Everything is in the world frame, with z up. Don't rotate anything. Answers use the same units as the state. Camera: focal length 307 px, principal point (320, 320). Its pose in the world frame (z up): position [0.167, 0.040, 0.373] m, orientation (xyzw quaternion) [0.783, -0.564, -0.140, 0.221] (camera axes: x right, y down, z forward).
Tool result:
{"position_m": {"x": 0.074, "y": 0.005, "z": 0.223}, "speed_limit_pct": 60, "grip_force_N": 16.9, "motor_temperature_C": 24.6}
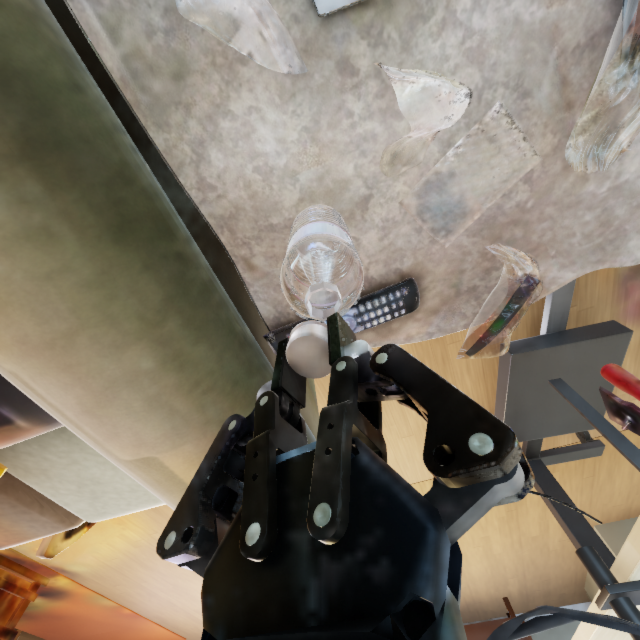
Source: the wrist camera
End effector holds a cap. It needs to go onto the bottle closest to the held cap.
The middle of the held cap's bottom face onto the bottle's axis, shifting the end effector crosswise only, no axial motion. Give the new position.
{"x": 0.082, "y": 0.001, "z": 0.223}
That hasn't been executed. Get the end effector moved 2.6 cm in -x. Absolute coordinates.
{"x": 0.048, "y": 0.005, "z": 0.223}
